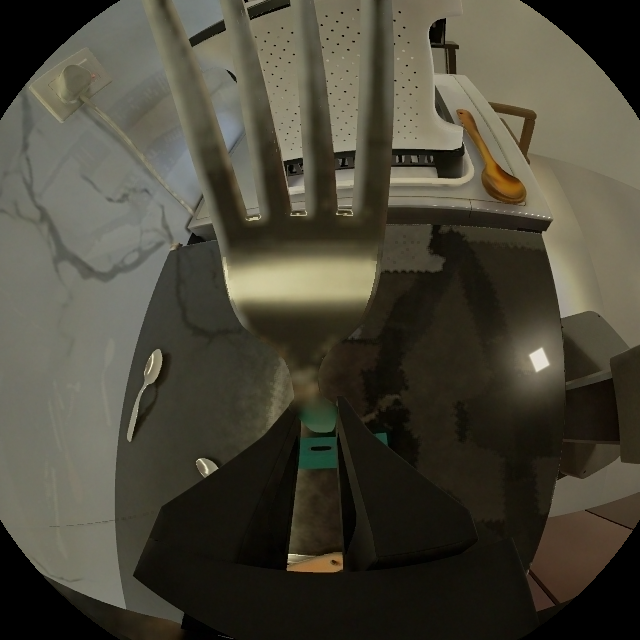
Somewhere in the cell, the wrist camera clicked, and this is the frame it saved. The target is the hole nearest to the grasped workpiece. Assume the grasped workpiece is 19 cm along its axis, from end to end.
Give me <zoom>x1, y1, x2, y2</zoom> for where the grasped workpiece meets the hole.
<zoom>270, 370, 370, 470</zoom>
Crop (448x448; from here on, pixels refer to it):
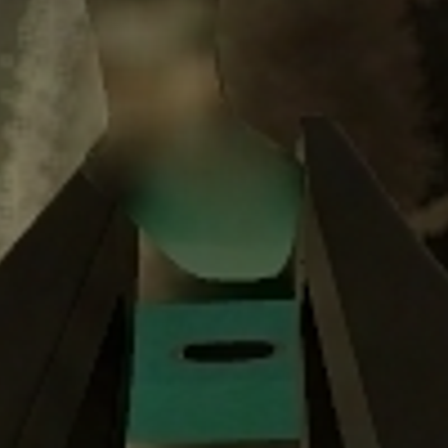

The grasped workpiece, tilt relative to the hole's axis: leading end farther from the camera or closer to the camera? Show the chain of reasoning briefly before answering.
Leading end at (237, 276)
50 mm back along its center line: (217, 219)
If it were straight, that would be at (190, 91)
The difference has a component of 120.2 px closer to the camera
At about 8.29 px/mm, that's 120.2 / 8.29 = 14.5 mm
Its back end leans asin(14.5 / 50) = 17° that way, so its leading end points farther from the camera
So: farther

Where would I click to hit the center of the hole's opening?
(227, 352)

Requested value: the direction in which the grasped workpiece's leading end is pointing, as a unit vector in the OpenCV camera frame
[0.05, 0.52, 0.85]

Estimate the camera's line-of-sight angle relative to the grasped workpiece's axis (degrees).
7 degrees

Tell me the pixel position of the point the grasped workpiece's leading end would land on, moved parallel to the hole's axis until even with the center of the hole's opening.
(257, 350)
